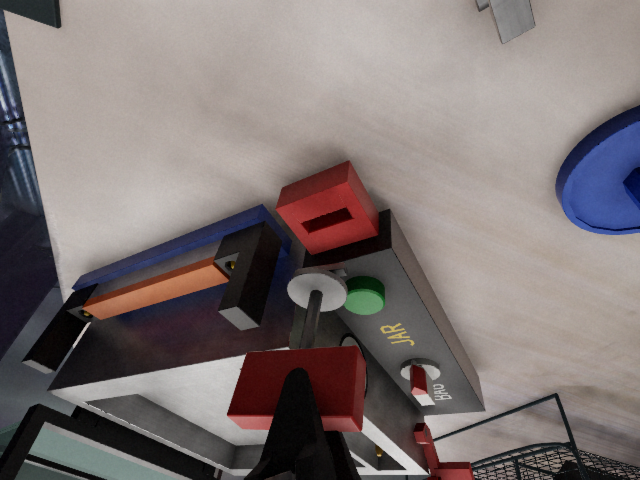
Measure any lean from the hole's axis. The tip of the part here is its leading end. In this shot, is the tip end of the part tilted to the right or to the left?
It's tilted to the right.
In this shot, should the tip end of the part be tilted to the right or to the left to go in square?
It should be tilted to the left.
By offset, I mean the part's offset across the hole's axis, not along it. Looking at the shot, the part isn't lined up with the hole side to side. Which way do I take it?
Left
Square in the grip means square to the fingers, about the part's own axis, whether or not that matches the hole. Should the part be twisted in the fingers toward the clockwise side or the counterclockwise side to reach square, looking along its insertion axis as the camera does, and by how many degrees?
the counterclockwise side, 9 degrees
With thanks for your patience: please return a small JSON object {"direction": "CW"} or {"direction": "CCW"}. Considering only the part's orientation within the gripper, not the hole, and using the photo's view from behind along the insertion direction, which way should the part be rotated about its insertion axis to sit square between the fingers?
{"direction": "CCW"}
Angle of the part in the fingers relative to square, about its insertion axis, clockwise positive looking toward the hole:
+9°
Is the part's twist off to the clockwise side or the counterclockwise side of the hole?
clockwise
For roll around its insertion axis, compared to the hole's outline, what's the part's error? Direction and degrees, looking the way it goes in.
Clockwise 9°
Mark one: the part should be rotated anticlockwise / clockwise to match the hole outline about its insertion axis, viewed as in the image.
anticlockwise
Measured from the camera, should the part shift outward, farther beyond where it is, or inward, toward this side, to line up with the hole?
Outward
